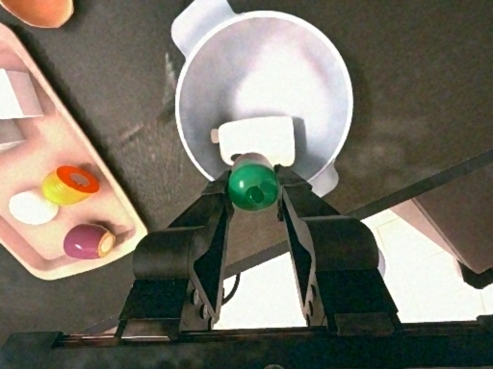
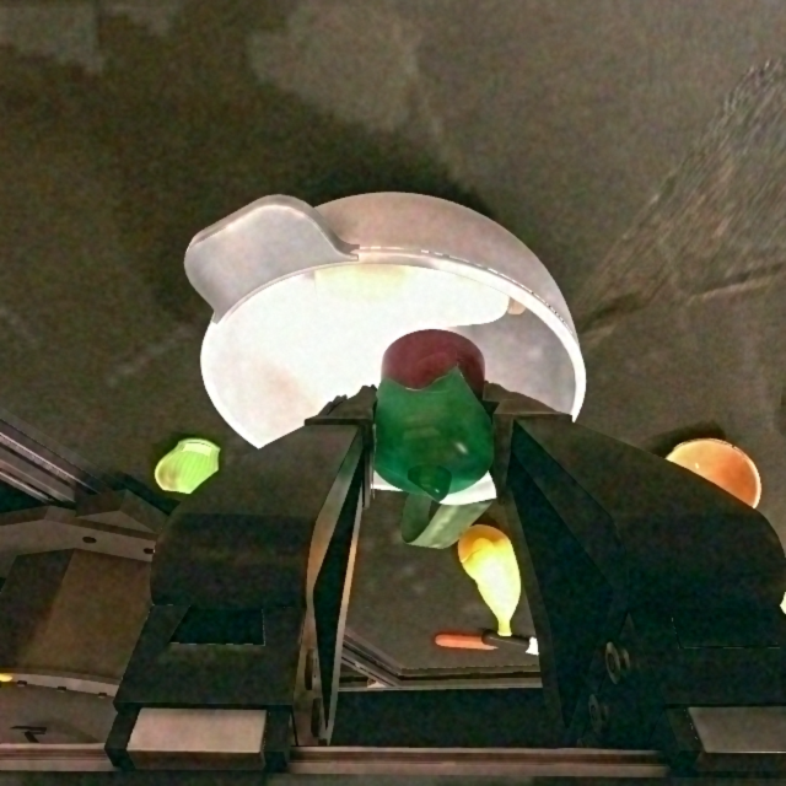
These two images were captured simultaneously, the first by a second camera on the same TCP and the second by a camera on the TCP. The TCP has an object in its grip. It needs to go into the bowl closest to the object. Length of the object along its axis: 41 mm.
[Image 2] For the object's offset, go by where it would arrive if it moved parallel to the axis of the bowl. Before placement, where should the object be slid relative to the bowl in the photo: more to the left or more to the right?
It should be slid more to the left.
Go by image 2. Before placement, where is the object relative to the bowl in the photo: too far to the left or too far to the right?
It's too far to the right.
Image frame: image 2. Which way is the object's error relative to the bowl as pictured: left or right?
Right
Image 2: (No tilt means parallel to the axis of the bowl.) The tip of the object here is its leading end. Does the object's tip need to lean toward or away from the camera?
It needs to lean toward the camera.
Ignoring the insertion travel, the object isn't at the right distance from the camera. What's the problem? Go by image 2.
It's too close to the camera.
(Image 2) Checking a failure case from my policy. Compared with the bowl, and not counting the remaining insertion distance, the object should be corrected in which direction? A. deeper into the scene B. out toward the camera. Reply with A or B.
A
